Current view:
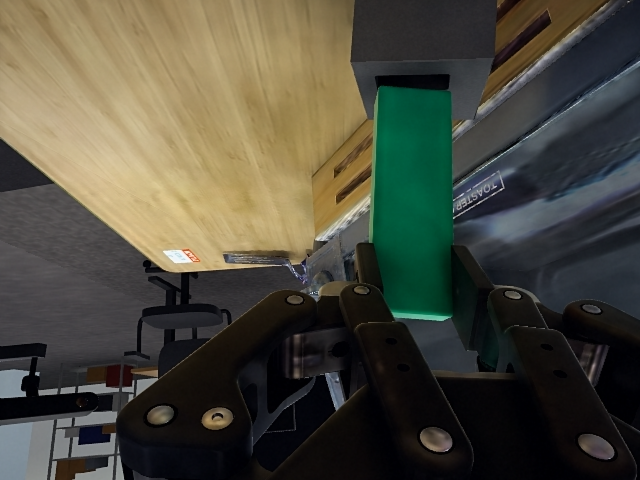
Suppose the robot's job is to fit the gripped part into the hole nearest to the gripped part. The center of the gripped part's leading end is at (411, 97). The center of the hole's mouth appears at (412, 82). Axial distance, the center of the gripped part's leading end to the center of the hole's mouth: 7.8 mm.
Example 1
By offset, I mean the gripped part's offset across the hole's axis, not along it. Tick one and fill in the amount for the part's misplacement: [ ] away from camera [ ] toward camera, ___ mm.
Toward camera, 4 mm

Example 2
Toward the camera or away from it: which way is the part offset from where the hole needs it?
Toward

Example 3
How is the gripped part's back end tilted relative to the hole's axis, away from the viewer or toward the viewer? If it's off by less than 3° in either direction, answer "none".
Toward

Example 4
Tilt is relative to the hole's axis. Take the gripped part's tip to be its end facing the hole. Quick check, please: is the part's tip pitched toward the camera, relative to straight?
No

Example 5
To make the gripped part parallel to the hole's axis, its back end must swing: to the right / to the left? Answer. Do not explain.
Left

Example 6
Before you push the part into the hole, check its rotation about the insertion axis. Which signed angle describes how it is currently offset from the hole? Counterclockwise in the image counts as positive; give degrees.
-12.8°
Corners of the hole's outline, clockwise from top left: (374, 75), (450, 74), (448, 89), (377, 90)
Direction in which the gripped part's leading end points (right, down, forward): [0.07, -0.96, 0.29]
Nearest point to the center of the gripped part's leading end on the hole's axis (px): (411, 100)
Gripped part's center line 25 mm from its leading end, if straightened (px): (408, 156)
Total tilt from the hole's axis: 11.6°
